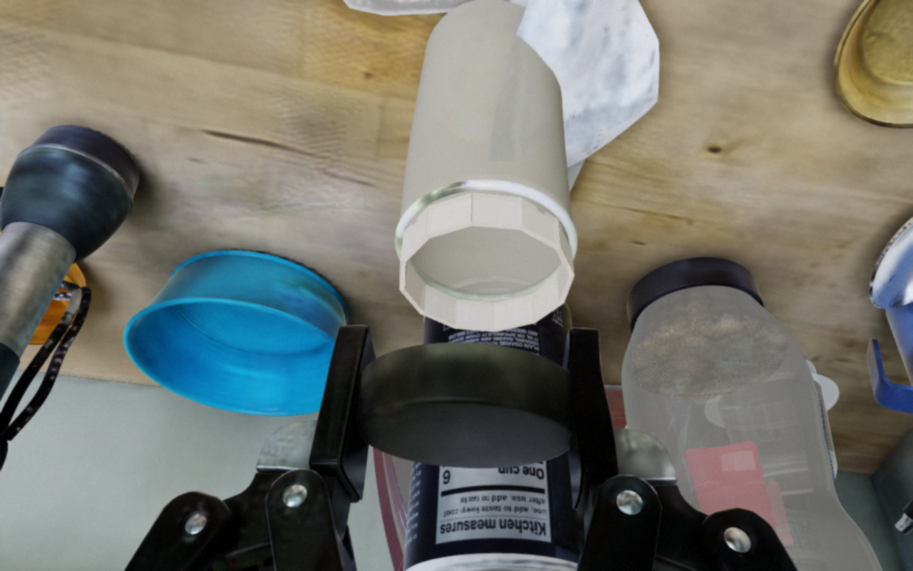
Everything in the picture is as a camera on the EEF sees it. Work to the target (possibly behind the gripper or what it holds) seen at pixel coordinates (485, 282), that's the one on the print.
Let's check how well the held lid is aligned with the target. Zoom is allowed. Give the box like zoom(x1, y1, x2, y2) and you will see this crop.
zoom(310, 180, 670, 540)
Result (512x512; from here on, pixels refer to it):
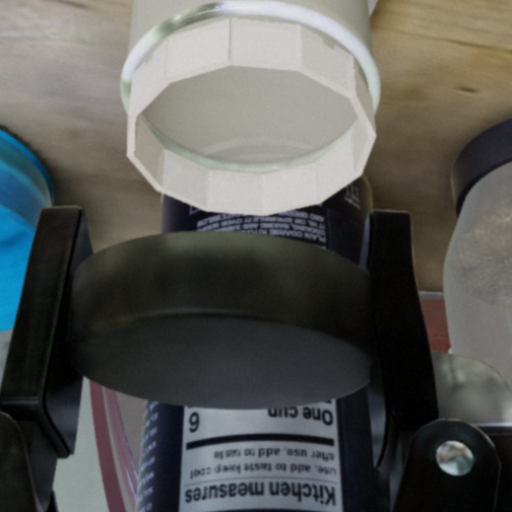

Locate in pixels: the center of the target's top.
(249, 146)

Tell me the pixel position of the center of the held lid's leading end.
(223, 293)

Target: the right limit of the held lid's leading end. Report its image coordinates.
(374, 297)

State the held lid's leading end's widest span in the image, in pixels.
304 px

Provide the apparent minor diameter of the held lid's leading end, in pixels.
113 px

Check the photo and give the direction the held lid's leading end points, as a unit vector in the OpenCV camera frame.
[0.03, -0.86, 0.52]

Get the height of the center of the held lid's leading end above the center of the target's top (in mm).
25 mm

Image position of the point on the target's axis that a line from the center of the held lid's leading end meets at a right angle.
(247, 268)

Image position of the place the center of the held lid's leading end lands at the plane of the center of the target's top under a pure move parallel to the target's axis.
(226, 173)

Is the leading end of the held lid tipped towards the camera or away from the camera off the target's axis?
towards

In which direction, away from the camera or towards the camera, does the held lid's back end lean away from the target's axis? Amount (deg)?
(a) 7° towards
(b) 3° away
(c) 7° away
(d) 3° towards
c

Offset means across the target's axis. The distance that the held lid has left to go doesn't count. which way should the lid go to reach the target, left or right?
right

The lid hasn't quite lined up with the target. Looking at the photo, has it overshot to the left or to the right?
It has overshot to the left.

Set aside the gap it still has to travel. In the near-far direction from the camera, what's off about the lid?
It's too far from the camera.

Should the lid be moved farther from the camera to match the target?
No
